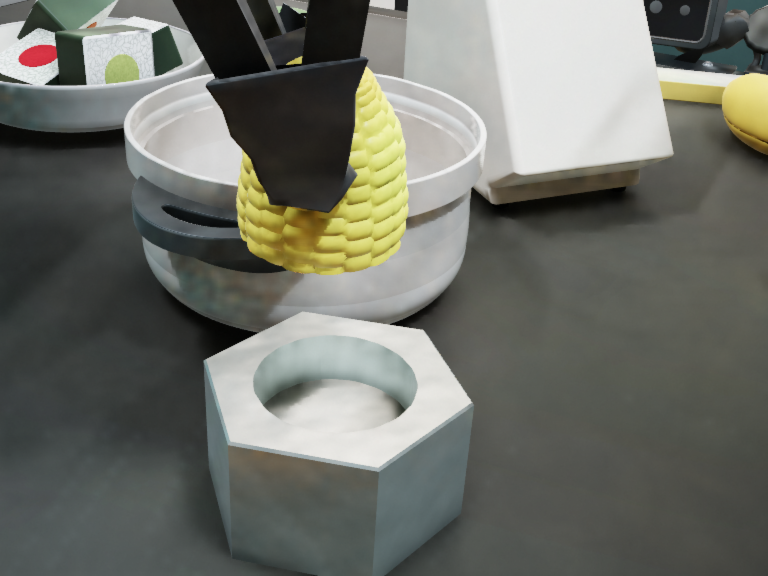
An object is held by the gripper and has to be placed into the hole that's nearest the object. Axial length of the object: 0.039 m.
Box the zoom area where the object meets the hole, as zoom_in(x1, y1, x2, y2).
zoom_in(110, 130, 520, 540)
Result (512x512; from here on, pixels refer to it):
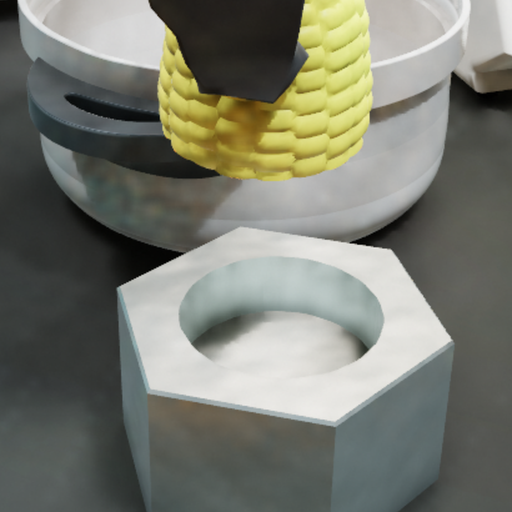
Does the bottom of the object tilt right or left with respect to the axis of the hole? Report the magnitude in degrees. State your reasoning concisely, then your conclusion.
Bottom at (265, 123)
10 mm back along its center line: (267, 73)
If it were straight, that would be at (267, 71)
The difference has a component of 0.7 px right
At about 5.86 px/mm, that's 0.7 / 5.86 = 0.1 mm
Its top leans asin(0.1 / 10) = 1° that way, so its bottom points left
Answer: 1° left
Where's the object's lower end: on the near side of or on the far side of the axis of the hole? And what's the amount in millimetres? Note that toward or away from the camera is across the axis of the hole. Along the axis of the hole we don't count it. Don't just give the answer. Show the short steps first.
Bottom at (265, 123), hole at (282, 312)
Gap along the axis ≈ 36.0 mm
Pushed straight in, it lands at (262, 293)
Its miss has a component of 18.2 px to the far side
Scale that way ≈ 3.04 px/mm
Offset = 18.2 / 3.04 = 6.0 mm
Answer: 6.0 mm to the far side
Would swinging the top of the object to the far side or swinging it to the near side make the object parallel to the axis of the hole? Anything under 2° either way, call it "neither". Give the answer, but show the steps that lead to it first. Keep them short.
Bottom at (265, 123)
10 mm back along its center line: (267, 73)
If it were straight, that would be at (267, 71)
The difference has a component of 2.1 px to the near side
At about 2.36 px/mm, that's 2.1 / 2.36 = 0.9 mm
Its top leans asin(0.9 / 10) = 5° that way, so its bottom points to the far side
Answer: far side
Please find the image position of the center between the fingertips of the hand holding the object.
(264, 66)
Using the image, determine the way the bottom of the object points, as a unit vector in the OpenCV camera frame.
[-0.07, 0.82, 0.57]
